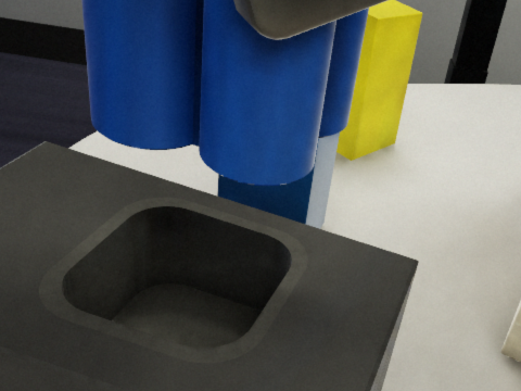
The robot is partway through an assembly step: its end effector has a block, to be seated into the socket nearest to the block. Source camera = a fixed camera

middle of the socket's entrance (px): (185, 268)
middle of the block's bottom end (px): (230, 119)
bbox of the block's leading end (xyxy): [65, 58, 359, 200]
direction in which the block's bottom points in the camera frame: [-0.21, 0.79, 0.58]
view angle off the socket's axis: 49 deg
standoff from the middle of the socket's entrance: 35.4 mm
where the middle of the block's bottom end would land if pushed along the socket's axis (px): (222, 275)
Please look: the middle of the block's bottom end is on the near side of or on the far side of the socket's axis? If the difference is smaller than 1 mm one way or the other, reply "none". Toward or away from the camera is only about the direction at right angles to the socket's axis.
near side
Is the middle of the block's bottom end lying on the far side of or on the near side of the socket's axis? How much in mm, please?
near side, 1.8 mm
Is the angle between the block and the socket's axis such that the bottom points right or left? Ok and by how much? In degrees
0 deg
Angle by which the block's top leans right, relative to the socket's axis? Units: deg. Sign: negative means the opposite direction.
0
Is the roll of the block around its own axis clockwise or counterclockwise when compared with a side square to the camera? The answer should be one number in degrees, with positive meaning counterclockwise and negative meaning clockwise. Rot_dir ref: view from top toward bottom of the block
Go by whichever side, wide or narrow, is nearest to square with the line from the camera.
-25
